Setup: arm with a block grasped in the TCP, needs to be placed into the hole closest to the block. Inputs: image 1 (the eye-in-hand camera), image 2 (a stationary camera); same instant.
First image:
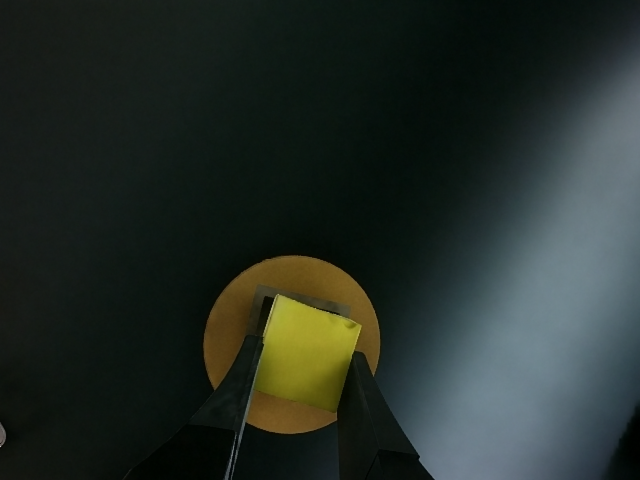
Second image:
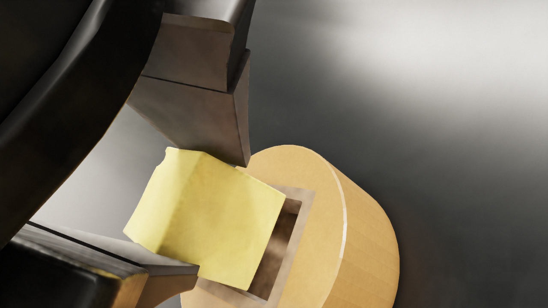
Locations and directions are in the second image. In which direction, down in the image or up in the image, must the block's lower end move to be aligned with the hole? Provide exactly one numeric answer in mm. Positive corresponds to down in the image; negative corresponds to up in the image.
1.8

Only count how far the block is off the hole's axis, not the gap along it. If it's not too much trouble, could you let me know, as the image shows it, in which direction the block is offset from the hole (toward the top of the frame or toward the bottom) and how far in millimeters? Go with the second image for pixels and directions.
Toward the top of the frame, 1.8 mm

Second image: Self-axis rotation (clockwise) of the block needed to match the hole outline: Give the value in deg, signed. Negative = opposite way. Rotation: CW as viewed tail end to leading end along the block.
-5

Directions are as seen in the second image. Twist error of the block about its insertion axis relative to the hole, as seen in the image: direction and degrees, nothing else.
clockwise 5°

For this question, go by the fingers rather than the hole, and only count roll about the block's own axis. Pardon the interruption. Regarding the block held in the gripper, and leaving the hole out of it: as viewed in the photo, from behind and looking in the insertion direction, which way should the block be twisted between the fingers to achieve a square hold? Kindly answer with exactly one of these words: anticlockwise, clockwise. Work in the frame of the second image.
anticlockwise

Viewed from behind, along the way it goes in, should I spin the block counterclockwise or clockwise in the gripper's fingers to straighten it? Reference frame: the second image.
counterclockwise

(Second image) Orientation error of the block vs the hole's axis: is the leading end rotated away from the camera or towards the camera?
towards

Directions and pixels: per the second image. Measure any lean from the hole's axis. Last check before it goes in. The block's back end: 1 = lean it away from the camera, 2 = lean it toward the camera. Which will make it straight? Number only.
2

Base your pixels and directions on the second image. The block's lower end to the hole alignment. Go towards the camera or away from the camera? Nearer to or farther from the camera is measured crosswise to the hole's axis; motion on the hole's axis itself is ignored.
towards

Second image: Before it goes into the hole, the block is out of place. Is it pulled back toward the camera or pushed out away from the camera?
Pushed out

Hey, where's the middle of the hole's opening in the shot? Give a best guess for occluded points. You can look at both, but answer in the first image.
[294, 344]

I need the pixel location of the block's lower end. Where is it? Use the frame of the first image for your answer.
[299, 344]

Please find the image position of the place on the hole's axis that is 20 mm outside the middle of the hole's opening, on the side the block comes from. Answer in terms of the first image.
[297, 355]

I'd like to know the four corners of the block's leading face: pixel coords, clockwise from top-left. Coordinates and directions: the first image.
[274, 296], [346, 318], [324, 394], [250, 372]

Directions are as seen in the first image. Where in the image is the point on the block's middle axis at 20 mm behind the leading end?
[303, 350]

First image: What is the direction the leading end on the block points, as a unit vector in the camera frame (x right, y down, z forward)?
[-0.12, 0.14, 0.98]

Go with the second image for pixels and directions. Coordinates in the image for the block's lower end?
[242, 230]

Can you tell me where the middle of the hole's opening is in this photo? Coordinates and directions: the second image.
[250, 240]

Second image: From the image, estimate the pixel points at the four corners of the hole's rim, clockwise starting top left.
[238, 190], [304, 200], [266, 306], [203, 275]

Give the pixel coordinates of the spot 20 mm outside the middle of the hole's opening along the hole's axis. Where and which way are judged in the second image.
[209, 221]

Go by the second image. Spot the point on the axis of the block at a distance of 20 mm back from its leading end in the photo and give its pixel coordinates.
[197, 211]

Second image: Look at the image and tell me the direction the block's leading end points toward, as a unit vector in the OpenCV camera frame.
[0.72, 0.44, 0.53]

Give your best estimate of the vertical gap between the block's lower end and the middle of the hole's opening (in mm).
4.2

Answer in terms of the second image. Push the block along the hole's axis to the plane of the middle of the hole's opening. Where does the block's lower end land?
[250, 234]

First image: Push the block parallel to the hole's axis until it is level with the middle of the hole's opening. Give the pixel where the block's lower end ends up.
[298, 342]
